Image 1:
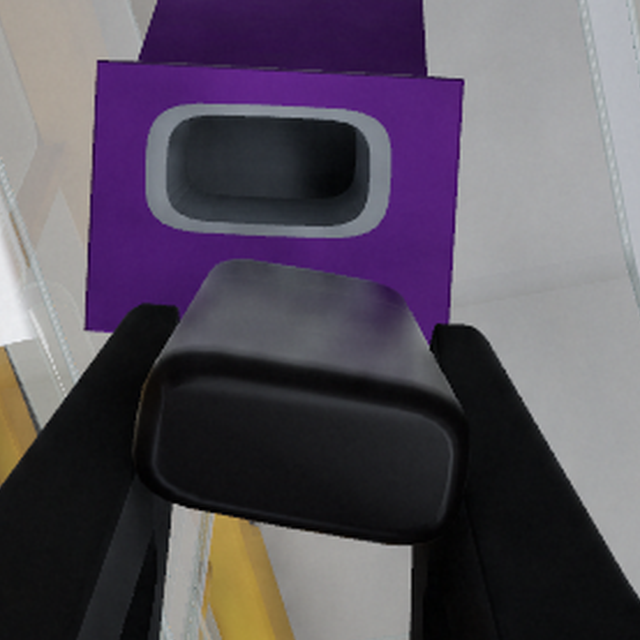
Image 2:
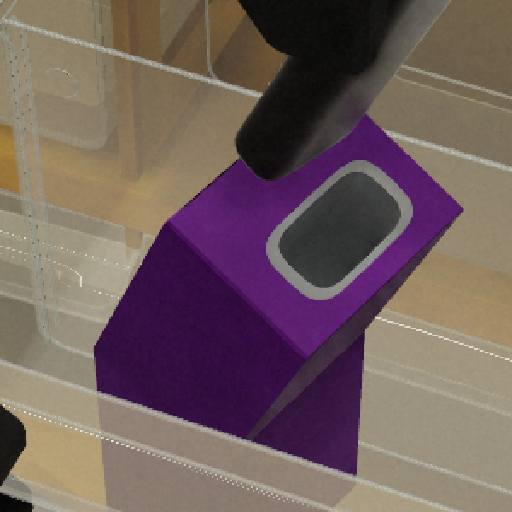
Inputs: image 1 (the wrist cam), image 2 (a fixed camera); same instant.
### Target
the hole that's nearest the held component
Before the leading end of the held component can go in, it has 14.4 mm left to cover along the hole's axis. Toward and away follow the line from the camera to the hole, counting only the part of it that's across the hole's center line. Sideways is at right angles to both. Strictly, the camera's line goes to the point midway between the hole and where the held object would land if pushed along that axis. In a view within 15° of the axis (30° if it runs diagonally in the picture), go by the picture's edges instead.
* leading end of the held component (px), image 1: (303, 317)
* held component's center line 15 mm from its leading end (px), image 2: (331, 80)
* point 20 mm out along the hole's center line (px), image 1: (264, 185)
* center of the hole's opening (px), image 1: (267, 170)
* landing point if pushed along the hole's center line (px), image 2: (260, 185)
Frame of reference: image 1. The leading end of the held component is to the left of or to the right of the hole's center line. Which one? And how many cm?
right, 0.34 cm
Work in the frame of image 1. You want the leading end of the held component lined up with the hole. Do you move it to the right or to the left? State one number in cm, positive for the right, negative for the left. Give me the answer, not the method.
-0.34
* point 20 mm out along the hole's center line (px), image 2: (389, 161)
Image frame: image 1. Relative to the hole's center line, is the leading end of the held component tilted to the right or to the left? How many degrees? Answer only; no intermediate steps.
right, 1°
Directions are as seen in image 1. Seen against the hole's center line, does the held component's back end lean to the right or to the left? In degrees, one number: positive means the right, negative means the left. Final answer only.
-1
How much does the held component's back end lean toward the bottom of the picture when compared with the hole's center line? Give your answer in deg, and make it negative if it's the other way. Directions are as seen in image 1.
-2
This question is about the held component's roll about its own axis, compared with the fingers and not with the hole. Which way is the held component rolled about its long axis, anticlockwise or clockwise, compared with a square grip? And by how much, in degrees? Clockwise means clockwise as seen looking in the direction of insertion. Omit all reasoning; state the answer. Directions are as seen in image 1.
clockwise, 7°
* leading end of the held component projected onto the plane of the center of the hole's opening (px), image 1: (301, 294)
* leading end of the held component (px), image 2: (292, 135)
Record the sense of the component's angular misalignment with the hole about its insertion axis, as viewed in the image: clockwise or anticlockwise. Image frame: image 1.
clockwise
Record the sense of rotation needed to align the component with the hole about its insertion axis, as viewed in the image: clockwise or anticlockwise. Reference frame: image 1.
anticlockwise
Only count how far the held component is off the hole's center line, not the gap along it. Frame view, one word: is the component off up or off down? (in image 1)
down
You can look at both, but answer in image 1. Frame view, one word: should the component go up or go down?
up
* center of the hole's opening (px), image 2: (340, 229)
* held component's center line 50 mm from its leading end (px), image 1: (301, 423)
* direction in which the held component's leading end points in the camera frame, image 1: [0.06, -0.04, 1.00]
